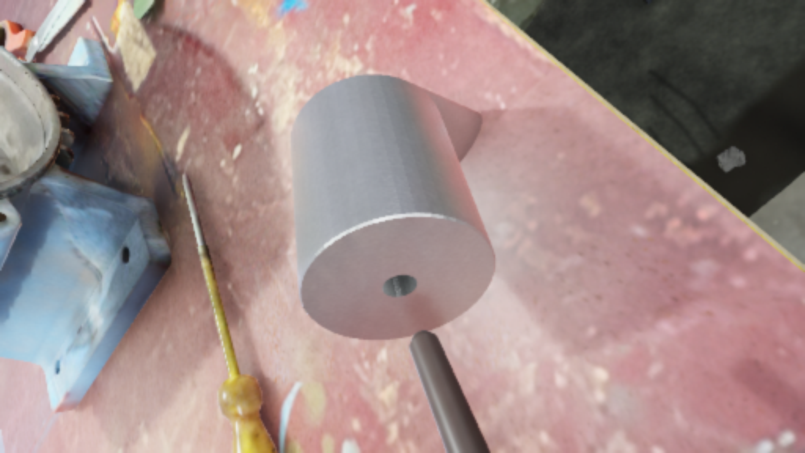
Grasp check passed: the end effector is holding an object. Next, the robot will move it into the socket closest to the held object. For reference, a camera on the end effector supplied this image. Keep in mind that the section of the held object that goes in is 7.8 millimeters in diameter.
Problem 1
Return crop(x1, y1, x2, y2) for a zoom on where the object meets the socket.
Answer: crop(240, 123, 570, 453)
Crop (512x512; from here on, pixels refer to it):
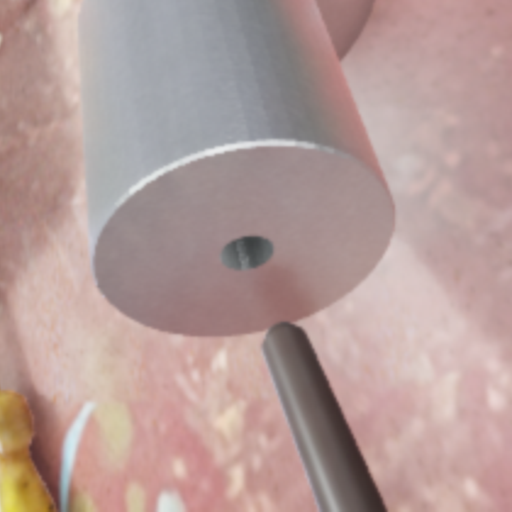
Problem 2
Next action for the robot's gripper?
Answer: Tilt the object's back end 8° left and 2° away from the camera, pivoting on its leading end. Shift the object 2.2 mm left and 4.7 mm away from the camera. Then guide it straight in.
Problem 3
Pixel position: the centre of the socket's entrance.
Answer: (247, 253)
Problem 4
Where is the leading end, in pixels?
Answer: (279, 330)
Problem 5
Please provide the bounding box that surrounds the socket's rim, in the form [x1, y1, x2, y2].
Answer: [219, 235, 273, 270]
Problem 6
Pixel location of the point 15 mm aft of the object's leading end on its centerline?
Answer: (317, 424)
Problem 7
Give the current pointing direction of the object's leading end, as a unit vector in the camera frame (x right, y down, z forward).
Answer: [-0.30, -0.65, 0.69]
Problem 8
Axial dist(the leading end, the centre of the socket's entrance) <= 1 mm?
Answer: no
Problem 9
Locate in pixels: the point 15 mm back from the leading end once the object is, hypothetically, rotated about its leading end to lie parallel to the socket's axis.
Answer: (303, 430)
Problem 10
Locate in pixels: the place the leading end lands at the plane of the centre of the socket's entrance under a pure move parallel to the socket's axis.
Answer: (256, 232)
